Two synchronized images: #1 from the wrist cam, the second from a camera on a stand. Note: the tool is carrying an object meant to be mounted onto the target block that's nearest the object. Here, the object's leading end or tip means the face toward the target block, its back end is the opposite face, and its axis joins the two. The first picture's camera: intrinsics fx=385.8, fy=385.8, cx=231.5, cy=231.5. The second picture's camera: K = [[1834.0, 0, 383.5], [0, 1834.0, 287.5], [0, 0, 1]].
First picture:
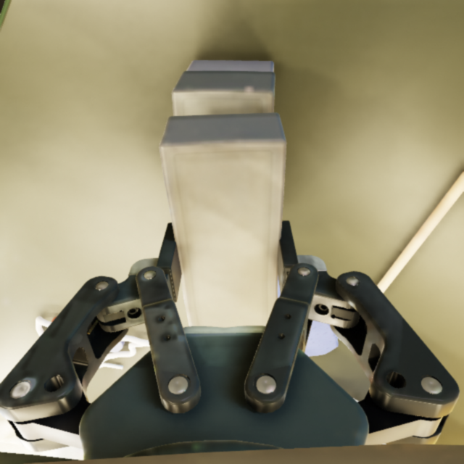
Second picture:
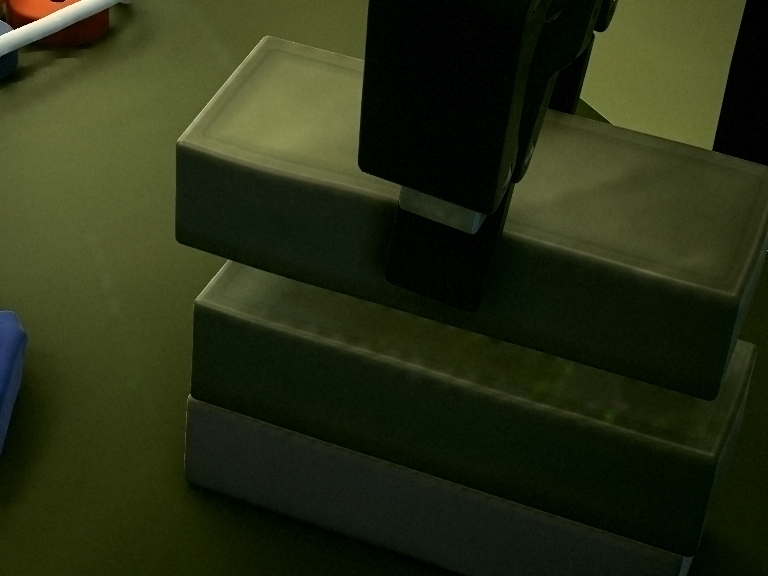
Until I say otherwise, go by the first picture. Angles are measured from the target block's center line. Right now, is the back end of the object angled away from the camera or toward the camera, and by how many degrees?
Toward the camera, 2 degrees
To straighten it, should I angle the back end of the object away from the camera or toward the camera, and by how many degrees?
Away from the camera, 2 degrees
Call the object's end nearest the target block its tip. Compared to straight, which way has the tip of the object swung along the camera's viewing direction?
Away from the camera
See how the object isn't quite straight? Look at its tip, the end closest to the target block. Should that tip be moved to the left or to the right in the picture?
Right
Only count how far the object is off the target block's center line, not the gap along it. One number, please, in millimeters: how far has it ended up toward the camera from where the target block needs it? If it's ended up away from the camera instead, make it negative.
-2.7 mm
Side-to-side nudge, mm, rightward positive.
-4.3 mm
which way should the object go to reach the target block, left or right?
left
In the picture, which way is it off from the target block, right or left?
right
